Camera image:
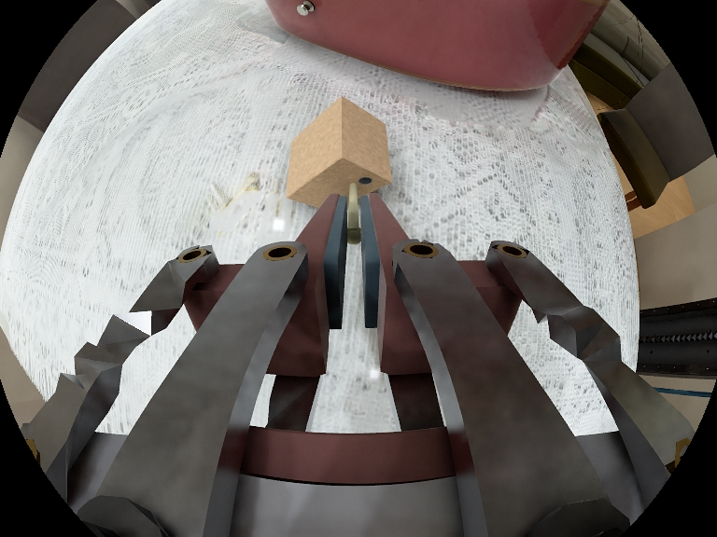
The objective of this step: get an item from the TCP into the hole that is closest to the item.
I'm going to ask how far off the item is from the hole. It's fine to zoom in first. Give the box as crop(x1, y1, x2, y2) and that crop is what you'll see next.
crop(320, 160, 420, 260)
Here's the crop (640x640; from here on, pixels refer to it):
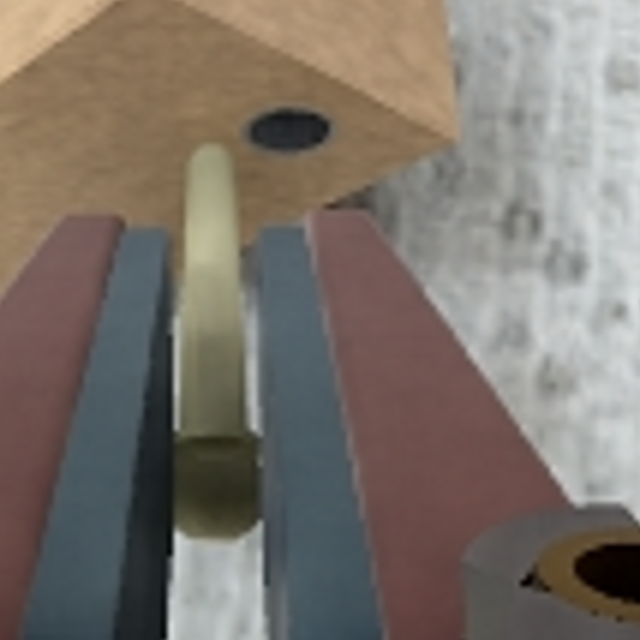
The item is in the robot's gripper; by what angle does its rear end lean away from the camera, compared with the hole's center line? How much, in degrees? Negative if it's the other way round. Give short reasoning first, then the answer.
If it were straight, the item would be seen about 60° from end-on
It's seen about 59° from end-on
Its rear end leans 60 - 59 = 1° nearer to the camera, so its leading end points further from the camera
=> -1
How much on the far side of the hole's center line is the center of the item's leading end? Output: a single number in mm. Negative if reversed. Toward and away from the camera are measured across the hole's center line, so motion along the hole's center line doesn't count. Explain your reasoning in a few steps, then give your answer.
Leading end at x=211, y=152, hole at x=289, y=131
Gap along the axis ≈ 0.2 mm
Pushed straight in, it lands at x=211, y=150
Its miss has a component of 15.5 px further from the camera
Scale that way ≈ 6.88 px/mm
Offset = 15.5 / 6.88 = 2.3 mm
=> +2.3
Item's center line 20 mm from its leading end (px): x=213, y=401
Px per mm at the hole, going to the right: 13.9
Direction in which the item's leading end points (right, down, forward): [-0.02, -0.98, 0.22]
